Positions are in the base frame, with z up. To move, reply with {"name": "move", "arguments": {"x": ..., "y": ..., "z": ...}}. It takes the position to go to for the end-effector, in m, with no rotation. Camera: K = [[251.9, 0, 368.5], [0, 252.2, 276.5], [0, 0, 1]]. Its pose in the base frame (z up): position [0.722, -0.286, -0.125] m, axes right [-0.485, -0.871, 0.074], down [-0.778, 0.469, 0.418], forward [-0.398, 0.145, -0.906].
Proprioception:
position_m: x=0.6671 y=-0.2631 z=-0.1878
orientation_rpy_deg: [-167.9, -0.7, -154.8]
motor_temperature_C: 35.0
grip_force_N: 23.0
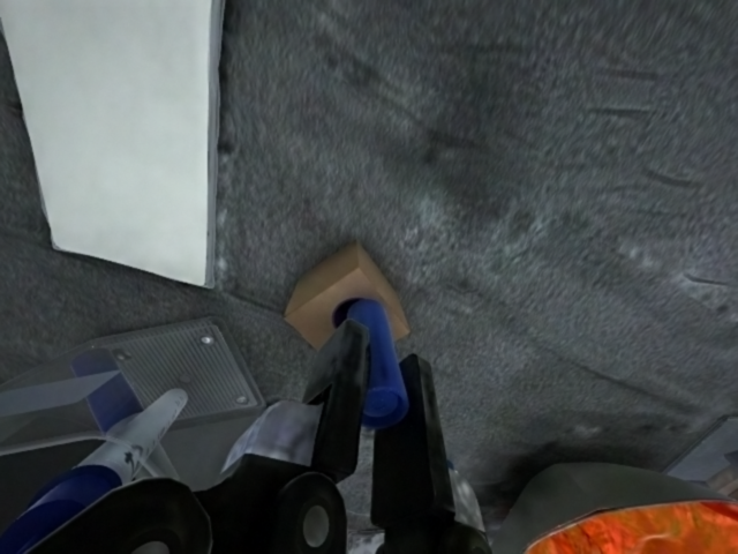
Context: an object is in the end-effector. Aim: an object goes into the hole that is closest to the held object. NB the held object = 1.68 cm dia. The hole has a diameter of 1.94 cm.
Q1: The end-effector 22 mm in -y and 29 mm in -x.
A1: {"name": "move", "arguments": {"x": 0.6381, "y": -0.2851, "z": -0.1878}}

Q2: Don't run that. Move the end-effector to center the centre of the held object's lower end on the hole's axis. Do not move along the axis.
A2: {"name": "move", "arguments": {"x": 0.6667, "y": -0.2579, "z": -0.1878}}
